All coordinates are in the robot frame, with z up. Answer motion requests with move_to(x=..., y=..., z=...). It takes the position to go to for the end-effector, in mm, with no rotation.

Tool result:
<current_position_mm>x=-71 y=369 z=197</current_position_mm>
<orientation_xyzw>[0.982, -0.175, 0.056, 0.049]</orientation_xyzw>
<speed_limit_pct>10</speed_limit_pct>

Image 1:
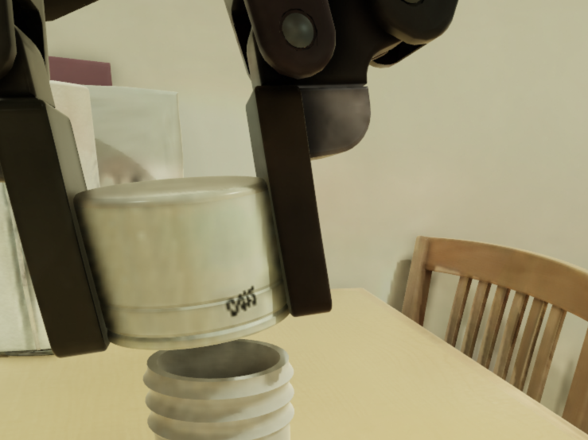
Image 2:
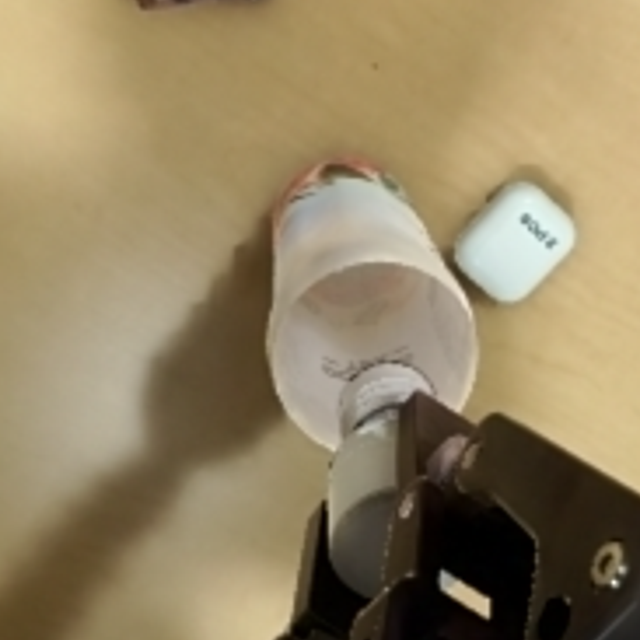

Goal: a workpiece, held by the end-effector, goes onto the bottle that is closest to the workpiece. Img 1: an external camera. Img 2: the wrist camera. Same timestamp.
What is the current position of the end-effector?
x=-71 y=369 z=197
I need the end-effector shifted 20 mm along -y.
move_to(x=-71, y=349, z=197)
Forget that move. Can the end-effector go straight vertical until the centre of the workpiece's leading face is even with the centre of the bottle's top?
move_to(x=-71, y=369, z=189)
